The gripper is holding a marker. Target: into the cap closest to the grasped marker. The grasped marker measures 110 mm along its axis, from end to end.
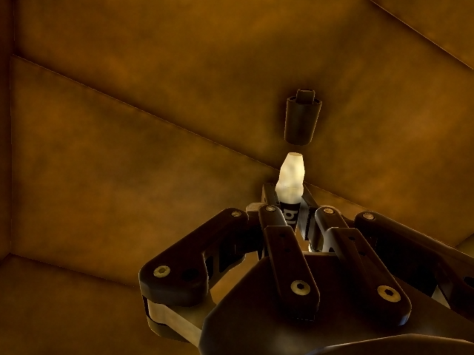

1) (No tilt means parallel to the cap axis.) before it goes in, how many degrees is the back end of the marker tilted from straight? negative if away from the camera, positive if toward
+11°
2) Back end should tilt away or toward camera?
away
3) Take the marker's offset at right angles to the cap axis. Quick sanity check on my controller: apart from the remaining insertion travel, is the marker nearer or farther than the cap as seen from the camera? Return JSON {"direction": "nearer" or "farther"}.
{"direction": "nearer"}
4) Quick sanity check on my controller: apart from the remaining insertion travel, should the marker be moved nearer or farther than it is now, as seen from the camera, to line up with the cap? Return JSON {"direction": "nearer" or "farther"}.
{"direction": "farther"}
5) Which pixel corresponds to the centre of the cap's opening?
(297, 139)
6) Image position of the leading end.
(295, 154)
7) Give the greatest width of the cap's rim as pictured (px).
26
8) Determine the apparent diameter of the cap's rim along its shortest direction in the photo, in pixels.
10
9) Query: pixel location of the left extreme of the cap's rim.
(284, 137)
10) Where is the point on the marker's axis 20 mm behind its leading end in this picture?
(289, 185)
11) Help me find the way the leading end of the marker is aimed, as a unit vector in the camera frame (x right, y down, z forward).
[0.08, -0.93, -0.37]
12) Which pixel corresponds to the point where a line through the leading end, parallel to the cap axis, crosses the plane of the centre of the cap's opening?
(297, 141)
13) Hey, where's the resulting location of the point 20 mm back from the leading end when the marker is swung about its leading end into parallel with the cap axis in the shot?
(290, 182)
